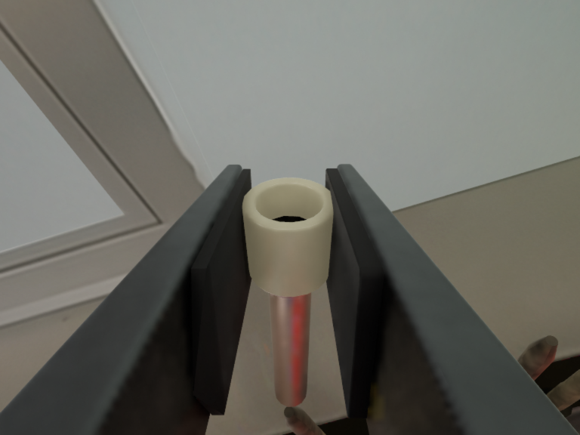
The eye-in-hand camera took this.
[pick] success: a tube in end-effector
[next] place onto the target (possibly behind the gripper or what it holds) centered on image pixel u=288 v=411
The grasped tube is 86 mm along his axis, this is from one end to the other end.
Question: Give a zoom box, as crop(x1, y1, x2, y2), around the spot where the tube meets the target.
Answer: crop(230, 335, 330, 435)
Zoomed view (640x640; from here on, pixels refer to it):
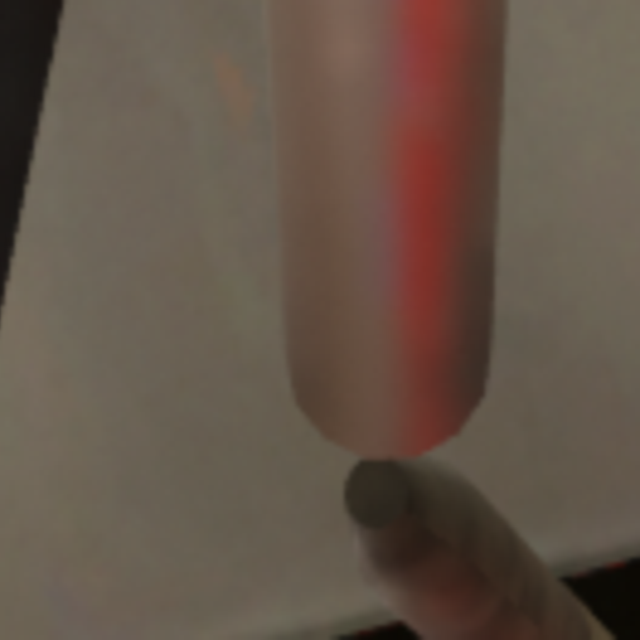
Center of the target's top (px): x=376, y=491
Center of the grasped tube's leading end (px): x=388, y=353
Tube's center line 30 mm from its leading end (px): x=385, y=58
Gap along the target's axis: 7.8 mm
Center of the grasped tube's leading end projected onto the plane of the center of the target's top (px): x=417, y=387
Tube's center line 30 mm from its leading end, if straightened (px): x=248, y=186
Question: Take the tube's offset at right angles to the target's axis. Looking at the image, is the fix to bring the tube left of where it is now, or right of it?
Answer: The fix is to bring it left.
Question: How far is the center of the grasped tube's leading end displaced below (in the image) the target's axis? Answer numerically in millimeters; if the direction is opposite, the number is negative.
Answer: -5.5
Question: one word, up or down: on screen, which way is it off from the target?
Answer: up
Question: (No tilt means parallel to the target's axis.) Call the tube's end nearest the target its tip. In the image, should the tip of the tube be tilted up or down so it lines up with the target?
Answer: up
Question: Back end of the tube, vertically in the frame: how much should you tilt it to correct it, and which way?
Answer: 11.9°, down
